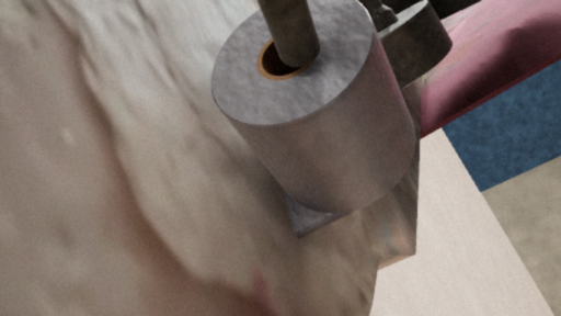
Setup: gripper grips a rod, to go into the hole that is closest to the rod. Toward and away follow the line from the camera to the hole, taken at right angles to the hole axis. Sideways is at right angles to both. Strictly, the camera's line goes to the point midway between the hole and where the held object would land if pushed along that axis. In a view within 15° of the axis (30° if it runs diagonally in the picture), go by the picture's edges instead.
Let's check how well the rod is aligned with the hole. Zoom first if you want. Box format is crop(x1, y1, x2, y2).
crop(230, 0, 390, 160)
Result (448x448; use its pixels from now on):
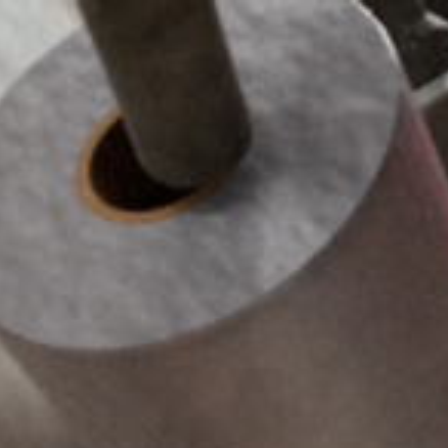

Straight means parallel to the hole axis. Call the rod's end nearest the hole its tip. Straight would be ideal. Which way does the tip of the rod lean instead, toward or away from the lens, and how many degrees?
Away from the lens, 5.4°

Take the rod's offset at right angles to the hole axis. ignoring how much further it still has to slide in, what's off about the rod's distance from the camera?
it's too close

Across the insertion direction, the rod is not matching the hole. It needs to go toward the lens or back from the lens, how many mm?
Back from the lens, 6.1 mm.
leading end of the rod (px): x=196, y=144
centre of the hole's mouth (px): x=161, y=149
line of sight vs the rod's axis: 43.7°
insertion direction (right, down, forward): [0.40, 0.52, 0.75]
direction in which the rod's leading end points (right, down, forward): [0.26, 0.51, 0.82]
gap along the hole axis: 3.6 mm
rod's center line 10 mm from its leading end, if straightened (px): x=154, y=68
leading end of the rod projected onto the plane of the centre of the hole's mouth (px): x=211, y=170
